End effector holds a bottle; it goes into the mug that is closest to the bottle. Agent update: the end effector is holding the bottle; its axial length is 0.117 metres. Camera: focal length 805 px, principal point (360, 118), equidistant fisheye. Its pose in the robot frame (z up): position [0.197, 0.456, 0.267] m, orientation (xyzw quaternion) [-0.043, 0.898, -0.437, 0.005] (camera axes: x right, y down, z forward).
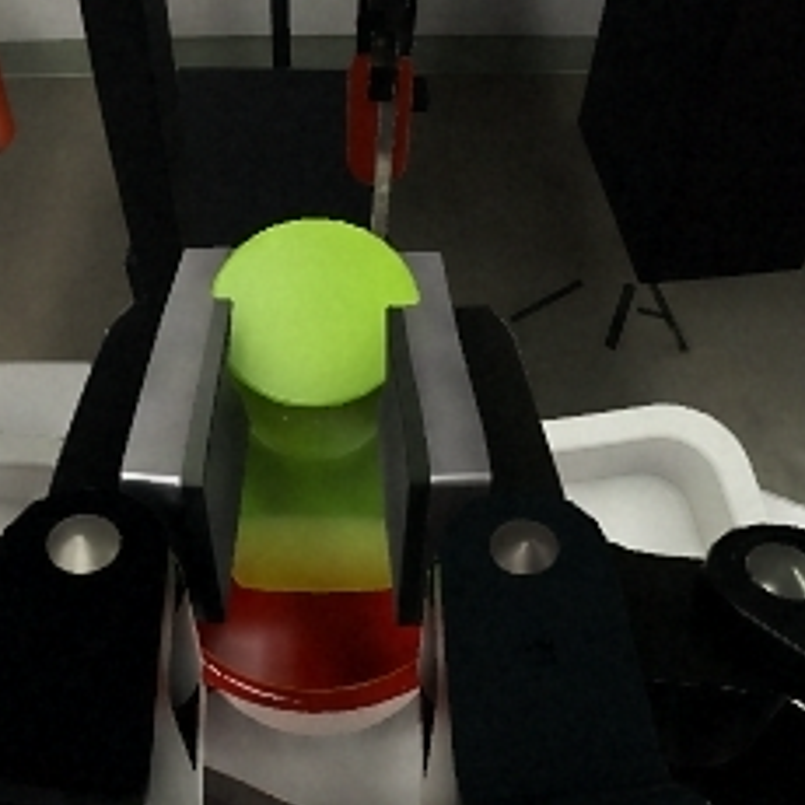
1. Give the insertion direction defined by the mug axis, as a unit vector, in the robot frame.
[0.00, 0.00, -1.00]
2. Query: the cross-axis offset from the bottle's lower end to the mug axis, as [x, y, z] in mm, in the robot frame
[1.2, -4.1, 0.0]
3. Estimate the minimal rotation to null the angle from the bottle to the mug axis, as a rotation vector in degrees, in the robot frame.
[11, 2, 0]
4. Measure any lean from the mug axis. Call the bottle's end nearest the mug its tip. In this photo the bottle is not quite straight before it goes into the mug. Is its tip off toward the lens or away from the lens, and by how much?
Away from the lens, 11°
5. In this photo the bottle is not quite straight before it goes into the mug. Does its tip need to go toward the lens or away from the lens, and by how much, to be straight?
Toward the lens, 11°
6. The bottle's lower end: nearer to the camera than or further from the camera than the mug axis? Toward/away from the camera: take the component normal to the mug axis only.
Nearer
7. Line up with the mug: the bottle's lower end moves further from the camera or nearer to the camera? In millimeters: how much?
Further, 4.3 mm
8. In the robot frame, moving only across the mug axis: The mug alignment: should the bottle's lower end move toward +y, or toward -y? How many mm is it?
-y, 4.1 mm
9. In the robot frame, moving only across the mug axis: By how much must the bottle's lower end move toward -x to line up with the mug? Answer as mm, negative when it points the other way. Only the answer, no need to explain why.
-1.2
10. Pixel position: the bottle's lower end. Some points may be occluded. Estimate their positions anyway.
(319, 532)
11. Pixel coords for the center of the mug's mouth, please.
(316, 526)
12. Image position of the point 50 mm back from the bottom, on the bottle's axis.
(317, 479)
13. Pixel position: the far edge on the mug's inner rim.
(311, 385)
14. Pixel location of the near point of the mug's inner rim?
(323, 691)
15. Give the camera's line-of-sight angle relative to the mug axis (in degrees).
23°
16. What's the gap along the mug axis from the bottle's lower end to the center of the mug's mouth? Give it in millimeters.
6.2 mm
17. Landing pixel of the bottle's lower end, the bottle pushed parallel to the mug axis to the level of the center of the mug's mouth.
(319, 542)
